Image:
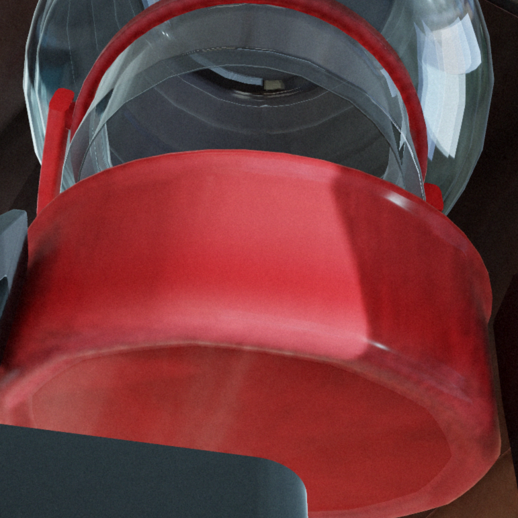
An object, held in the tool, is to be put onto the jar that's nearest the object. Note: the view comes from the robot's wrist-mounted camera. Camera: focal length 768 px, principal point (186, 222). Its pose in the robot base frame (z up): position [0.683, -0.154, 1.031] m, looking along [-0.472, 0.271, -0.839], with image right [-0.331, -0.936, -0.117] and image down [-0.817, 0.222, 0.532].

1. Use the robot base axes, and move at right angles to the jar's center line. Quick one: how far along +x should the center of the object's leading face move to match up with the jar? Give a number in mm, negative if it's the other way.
4.8
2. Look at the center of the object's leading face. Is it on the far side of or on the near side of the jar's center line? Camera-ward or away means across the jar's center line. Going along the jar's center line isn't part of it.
Far side
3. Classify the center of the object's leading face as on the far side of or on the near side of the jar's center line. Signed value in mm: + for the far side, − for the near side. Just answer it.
3.5
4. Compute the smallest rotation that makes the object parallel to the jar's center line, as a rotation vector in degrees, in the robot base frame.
[8, 19, 0]
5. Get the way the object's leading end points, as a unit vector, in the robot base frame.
[0.33, -0.13, -0.94]
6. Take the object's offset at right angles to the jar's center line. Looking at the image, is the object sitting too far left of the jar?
No
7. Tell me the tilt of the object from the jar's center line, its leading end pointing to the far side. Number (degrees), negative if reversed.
-20
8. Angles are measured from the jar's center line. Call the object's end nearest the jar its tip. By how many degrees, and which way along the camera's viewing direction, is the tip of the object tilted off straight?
20° toward the camera
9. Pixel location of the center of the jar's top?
(237, 224)
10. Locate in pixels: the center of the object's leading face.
(246, 304)
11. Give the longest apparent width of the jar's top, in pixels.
366
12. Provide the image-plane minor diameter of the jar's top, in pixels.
309
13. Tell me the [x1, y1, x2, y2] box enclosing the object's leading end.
[20, 147, 491, 402]
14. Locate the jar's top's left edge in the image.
(58, 207)
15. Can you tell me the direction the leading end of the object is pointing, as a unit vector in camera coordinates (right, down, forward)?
[0.12, -0.79, 0.60]
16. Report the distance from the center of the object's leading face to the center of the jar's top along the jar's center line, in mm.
29.4
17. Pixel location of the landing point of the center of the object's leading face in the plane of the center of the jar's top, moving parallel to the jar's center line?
(252, 236)
